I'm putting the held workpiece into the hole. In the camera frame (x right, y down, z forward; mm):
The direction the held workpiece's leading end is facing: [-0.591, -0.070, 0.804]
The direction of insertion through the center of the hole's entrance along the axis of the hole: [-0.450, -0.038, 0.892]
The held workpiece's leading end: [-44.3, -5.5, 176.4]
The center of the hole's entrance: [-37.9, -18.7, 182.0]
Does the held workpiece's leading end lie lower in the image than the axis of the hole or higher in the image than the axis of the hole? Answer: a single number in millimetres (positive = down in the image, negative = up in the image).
13.0
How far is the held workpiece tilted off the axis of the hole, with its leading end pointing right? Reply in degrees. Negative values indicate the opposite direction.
-9
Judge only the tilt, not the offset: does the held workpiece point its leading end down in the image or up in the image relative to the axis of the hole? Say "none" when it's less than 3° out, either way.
none
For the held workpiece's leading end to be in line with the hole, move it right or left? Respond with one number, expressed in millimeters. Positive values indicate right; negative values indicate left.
8.5
